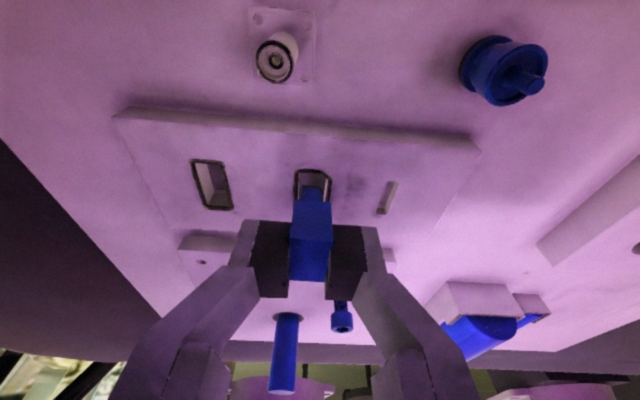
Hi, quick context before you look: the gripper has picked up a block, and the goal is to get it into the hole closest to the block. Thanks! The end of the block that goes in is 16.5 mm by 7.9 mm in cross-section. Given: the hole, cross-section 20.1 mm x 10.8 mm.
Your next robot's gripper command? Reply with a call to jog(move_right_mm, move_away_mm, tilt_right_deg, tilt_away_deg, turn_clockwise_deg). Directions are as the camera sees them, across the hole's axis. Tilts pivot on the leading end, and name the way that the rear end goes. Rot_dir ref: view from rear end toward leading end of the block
jog(0.1, -1.8, 0, 0, 0)
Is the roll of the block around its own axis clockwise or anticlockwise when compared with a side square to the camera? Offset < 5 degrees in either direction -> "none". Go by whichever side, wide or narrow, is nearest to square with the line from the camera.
none
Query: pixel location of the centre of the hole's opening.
(311, 194)
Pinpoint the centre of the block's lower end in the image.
(311, 202)
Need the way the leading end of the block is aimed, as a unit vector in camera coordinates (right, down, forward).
[0.00, -0.67, 0.74]
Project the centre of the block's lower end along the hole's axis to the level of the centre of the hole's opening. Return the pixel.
(311, 198)
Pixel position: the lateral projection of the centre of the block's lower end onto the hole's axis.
(311, 199)
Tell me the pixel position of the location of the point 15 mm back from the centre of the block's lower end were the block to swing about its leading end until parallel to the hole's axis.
(309, 233)
